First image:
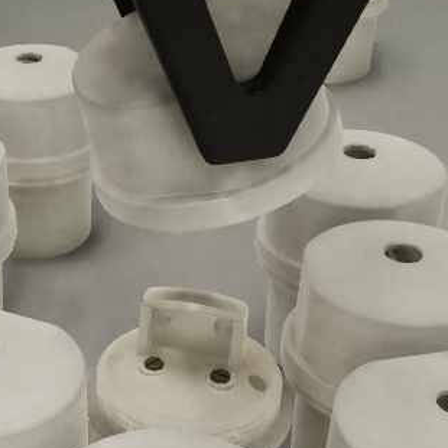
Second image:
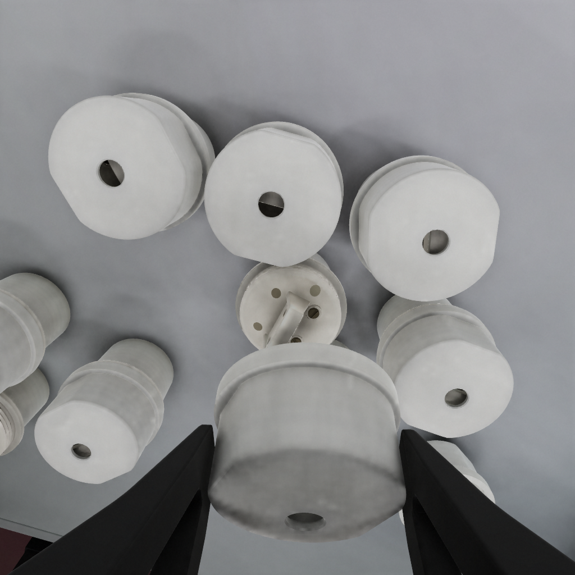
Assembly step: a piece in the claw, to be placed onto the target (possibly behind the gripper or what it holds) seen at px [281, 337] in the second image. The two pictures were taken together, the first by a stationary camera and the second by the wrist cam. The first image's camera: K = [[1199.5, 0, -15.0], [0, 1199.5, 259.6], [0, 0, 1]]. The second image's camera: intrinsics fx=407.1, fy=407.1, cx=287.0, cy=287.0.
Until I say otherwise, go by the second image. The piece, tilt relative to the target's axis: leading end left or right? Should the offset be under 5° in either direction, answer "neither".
neither
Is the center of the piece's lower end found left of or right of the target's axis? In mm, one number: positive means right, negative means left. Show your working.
Leading end at (306, 404), target at (281, 337)
Gap along the axis ≈ 39.5 mm
Pushed straight on, it lands at (307, 337)
Its miss has a component of 25.0 px right
Scale that way ≈ 2.67 px/mm
Offset = 25.0 / 2.67 = 9.4 mm
=> +9.4
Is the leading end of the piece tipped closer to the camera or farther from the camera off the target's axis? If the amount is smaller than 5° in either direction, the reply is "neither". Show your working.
If it were straight, the piece would be seen about 37° from end-on
It's seen about 54° from end-on
Its tail end leans 54 - 37 = 17° farther from the camera, so its leading end points closer to the camera
=> closer
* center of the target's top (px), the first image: (194, 295)
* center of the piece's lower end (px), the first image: (216, 158)
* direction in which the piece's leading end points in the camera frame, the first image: [0.32, 0.79, 0.53]
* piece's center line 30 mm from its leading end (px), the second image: (305, 516)
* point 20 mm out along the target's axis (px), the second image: (278, 366)
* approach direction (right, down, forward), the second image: [0.05, -0.36, 0.93]
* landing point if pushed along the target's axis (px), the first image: (206, 318)
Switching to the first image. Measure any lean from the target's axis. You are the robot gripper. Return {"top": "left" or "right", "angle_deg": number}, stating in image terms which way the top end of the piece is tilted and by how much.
{"top": "left", "angle_deg": 15}
